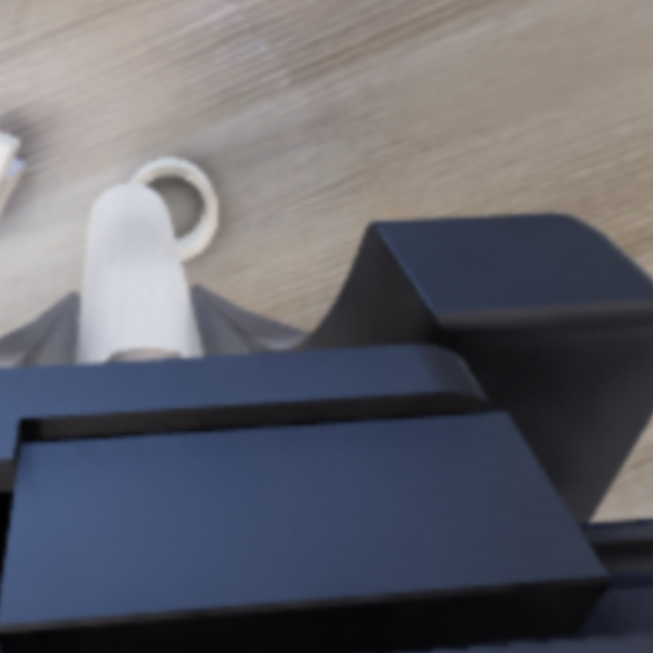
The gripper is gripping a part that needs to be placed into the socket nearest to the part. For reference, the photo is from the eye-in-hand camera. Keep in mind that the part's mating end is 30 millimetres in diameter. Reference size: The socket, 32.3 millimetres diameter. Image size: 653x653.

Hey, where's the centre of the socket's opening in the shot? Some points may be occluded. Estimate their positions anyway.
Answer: (169, 213)

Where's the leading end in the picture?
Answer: (129, 223)

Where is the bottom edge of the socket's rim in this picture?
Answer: (170, 252)

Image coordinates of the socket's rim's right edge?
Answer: (208, 213)

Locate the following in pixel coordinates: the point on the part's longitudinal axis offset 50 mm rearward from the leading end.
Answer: (134, 300)

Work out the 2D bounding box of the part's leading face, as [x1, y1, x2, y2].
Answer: [89, 183, 169, 262]

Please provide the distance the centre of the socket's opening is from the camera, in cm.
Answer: 25.3 cm

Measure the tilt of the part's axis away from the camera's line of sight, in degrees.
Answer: 23.9°

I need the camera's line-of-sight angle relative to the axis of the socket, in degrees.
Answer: 15.7°

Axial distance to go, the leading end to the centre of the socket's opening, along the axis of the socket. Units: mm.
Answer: Hard to tell at this size: about 16 to 42 mm. A closer look would settle it.

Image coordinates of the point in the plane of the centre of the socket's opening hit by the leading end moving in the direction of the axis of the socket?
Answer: (133, 197)

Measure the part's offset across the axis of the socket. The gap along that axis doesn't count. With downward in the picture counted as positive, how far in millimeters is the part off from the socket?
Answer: -7 mm

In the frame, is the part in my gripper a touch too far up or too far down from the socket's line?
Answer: up

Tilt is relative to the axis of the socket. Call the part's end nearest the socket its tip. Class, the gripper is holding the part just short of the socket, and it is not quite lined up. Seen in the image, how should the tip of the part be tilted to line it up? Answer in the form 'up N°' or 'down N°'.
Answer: down 7.3°

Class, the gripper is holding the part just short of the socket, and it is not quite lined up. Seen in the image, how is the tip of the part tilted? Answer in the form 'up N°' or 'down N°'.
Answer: up 7.3°
